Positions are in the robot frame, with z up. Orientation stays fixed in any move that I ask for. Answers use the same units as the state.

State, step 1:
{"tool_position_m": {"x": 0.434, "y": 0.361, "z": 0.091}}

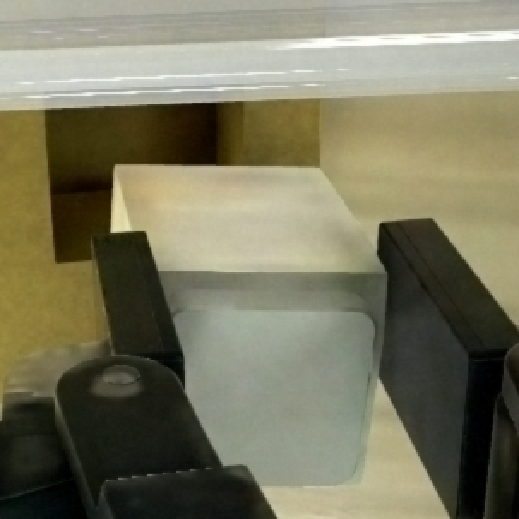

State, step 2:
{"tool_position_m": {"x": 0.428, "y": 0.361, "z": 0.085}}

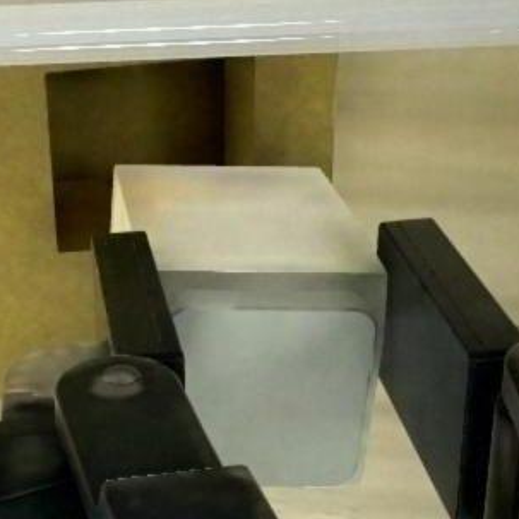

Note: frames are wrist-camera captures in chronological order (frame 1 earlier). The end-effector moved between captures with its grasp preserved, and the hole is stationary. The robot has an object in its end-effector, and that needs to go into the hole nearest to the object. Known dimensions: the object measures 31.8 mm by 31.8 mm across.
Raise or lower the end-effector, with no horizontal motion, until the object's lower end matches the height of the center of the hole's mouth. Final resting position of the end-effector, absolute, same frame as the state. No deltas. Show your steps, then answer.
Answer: Now at {"x": 0.428, "y": 0.361, "z": 0.085}
Move by {"x": 0.000, "y": 0.000, "z": -0.012}
x: 0.428 + 0.000 = 0.428
y: 0.361 + 0.000 = 0.361
z: 0.085 - 0.012 = 0.073
So: {"x": 0.428, "y": 0.361, "z": 0.073}

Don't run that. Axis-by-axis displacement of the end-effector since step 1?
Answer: {"x": -0.006, "y": 0.000, "z": -0.006}

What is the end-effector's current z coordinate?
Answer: 0.085 m
